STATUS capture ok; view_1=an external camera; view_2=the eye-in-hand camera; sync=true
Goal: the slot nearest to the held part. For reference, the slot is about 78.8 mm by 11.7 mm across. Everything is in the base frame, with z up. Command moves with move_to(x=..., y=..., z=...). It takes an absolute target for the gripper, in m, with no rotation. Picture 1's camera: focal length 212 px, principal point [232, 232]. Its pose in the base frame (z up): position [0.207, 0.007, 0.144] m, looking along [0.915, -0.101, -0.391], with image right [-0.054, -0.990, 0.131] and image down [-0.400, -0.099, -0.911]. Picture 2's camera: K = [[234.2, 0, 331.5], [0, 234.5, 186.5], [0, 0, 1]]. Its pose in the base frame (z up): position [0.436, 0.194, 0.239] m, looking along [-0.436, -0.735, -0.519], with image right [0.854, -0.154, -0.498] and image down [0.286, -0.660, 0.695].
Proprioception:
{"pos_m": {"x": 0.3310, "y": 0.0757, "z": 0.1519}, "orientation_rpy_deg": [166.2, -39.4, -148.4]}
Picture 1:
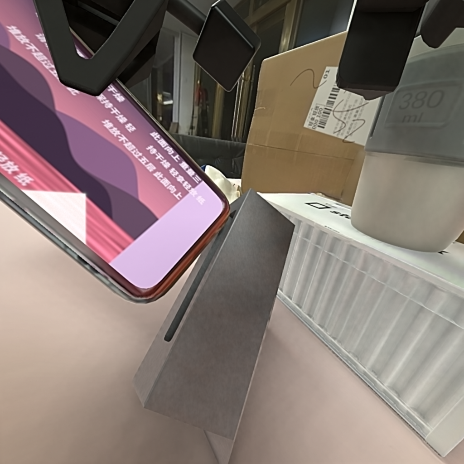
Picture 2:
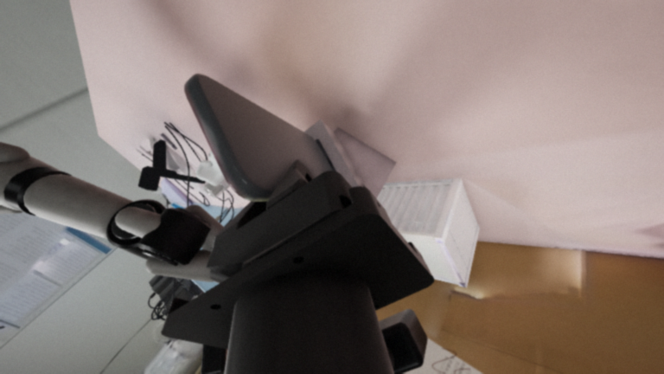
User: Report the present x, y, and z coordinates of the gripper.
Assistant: {"x": 0.3310, "y": 0.0757, "z": 0.1519}

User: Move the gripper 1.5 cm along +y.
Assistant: move_to(x=0.3310, y=0.0907, z=0.1519)
